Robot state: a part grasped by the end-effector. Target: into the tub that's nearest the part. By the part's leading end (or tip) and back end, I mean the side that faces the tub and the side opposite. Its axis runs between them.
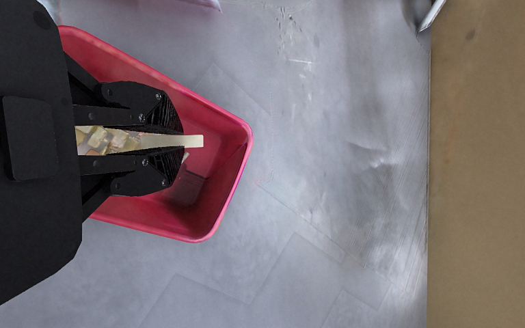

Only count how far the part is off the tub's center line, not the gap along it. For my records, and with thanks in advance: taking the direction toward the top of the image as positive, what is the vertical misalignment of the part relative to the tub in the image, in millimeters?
+7.8 mm
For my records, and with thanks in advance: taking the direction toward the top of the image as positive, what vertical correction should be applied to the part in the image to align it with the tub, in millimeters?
-7.8 mm
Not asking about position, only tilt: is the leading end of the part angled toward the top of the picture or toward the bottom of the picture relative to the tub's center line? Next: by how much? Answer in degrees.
Hard to tell from this view: probably between 10° up and 28° down. A closer look or another angle would help.
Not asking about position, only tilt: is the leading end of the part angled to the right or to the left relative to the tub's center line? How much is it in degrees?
Hard to tell from this view: somewhere between 23° left and 15° right. A closer look or another angle would help.
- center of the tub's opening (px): [143, 150]
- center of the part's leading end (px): [173, 141]
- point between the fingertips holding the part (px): [179, 140]
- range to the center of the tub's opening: 21.8 cm
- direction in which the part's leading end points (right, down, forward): [-0.42, -0.08, 0.91]
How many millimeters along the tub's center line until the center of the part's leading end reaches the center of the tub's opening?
Can't tell exactly from nearly end-on: probably 0 to 10 mm. A side view would settle it.
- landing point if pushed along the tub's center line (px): [173, 141]
